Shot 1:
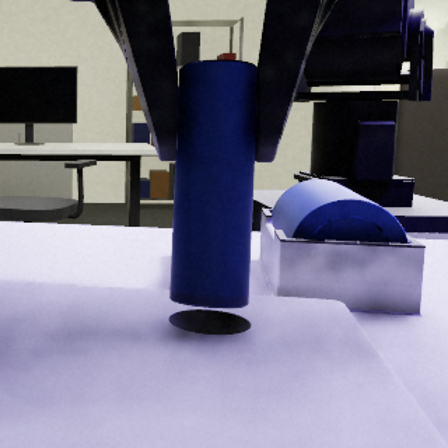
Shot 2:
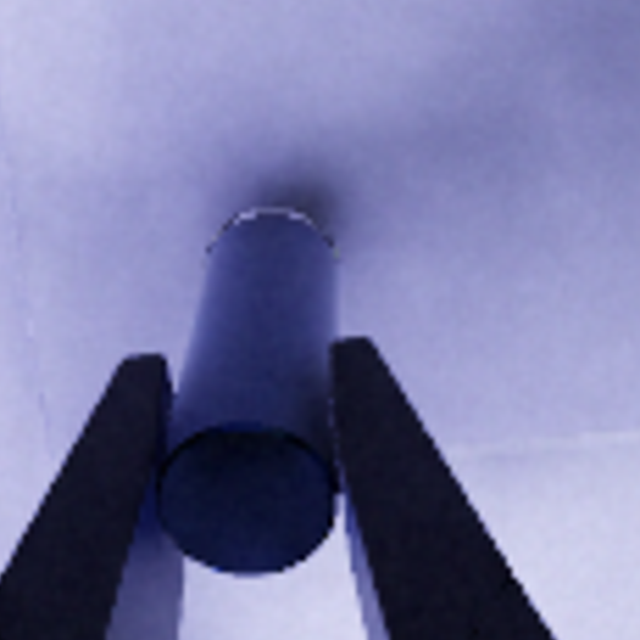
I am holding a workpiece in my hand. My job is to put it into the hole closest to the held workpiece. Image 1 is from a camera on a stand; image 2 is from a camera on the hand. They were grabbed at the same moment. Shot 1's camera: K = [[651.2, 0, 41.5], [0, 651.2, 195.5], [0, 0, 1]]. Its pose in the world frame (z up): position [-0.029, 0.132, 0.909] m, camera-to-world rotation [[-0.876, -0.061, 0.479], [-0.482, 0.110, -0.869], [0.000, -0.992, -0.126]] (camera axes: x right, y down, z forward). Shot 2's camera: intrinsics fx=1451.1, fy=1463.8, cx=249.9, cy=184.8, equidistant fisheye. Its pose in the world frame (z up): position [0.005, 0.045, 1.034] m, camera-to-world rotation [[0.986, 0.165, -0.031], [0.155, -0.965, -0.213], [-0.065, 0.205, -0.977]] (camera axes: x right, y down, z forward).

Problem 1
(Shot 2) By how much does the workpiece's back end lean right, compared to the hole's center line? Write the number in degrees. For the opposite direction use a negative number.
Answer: 2

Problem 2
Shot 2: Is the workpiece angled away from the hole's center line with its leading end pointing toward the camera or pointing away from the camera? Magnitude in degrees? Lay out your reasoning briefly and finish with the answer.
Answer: Leading end at (272, 275)
30 mm back along its center line: (259, 398)
If it were straight, that would be at (256, 357)
The difference has a component of 41.0 px away from the camera
At about 9.63 px/mm, that's 41.0 / 9.63 = 4.3 mm
Its back end leans asin(4.3 / 30) = 8° that way, so its leading end points toward the camera
Final answer: 8° toward
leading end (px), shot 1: (208, 302)
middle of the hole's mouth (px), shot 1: (209, 321)
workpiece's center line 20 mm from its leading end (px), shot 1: (212, 207)
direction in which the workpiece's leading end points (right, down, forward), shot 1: [-0.04, 1.00, -0.01]
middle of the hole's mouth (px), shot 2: (272, 277)
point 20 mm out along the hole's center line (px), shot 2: (263, 327)
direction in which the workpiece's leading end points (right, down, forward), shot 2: [0.06, -0.35, 0.94]
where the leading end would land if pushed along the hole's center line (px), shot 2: (274, 265)
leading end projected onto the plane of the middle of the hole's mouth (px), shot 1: (207, 323)
